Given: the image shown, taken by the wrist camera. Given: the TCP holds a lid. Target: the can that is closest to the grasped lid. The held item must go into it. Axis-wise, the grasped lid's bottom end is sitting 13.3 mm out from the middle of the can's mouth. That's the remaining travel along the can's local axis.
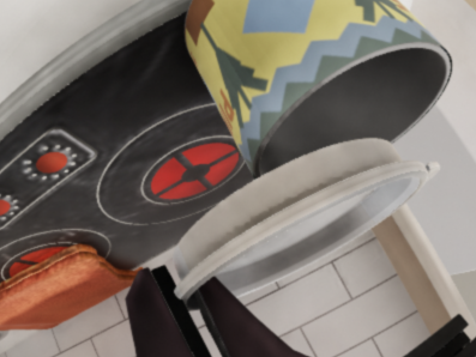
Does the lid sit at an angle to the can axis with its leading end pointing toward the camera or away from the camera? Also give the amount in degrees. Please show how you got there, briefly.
Leading end at x=287, y=213
10 mm back along its center line: x=307, y=250
If it were straight, that would be at x=307, y=250
The difference has a component of 0.1 px away from the camera
At about 0.94 px/mm, that's 0.1 / 0.94 = 0.1 mm
Its back end leans asin(0.1 / 10) = 1° that way, so its leading end points toward the camera
Answer: toward, 1°
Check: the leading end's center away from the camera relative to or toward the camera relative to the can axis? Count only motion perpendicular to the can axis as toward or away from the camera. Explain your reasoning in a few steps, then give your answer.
Leading end at x=287, y=213, can at x=359, y=127
Gap along the axis ≈ 13.3 mm
Pushed straight in, it lands at x=263, y=167
Its miss has a component of 14.5 px toward the camera
Scale that way ≈ 1.48 px/mm
Offset = 14.5 / 1.48 = 9.8 mm
Answer: toward
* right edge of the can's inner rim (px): x=445, y=78
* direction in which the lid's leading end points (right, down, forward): [-0.46, -0.86, 0.24]
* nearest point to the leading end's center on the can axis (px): x=385, y=167
